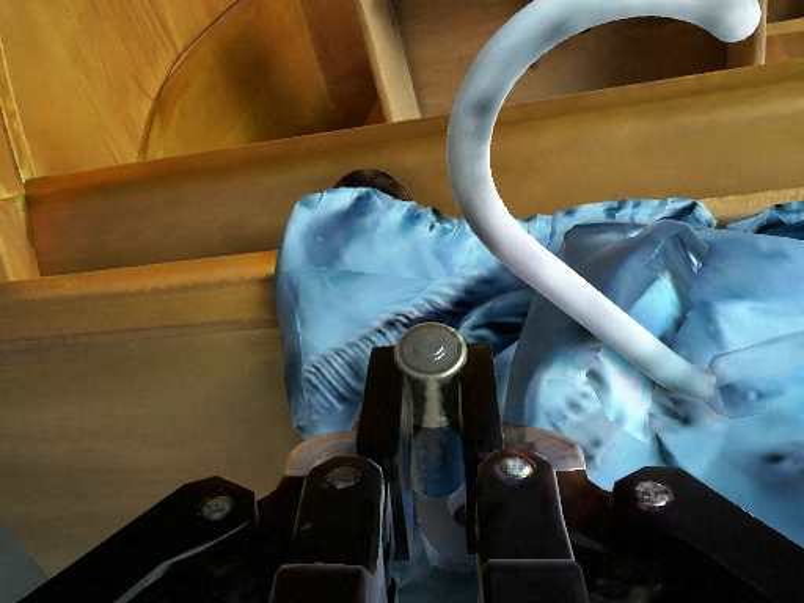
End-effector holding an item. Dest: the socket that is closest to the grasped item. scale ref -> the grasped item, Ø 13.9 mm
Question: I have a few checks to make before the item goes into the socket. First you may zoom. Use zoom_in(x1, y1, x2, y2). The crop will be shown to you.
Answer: zoom_in(310, 310, 580, 580)
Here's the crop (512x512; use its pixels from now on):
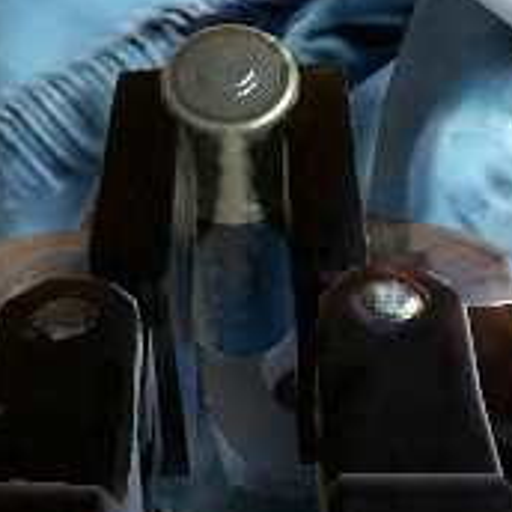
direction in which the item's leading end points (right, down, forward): [0.06, 0.65, 0.76]
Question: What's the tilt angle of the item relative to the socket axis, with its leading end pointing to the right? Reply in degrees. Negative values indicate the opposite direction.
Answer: -1
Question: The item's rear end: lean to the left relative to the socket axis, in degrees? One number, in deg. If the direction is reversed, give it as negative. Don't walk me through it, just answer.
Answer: -1
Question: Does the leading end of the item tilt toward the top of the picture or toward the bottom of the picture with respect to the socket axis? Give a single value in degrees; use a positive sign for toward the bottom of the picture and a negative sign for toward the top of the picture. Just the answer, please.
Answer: 12
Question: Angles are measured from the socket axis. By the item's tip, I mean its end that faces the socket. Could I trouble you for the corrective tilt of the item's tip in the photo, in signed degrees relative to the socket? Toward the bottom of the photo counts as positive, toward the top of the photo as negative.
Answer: -12°
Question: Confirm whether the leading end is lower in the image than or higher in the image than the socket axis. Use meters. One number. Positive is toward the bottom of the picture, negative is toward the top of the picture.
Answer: 0.0012
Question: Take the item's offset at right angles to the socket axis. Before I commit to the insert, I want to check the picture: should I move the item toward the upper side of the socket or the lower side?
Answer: Move it toward the upper side in the picture.
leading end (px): [241, 310]
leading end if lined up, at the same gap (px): [321, 299]
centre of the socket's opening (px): [318, 366]
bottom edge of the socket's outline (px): [321, 422]
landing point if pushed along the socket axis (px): [249, 375]
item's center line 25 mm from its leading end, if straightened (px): [233, 245]
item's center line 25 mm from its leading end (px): [235, 202]
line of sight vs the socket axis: 14°
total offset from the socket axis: 0.0101 m
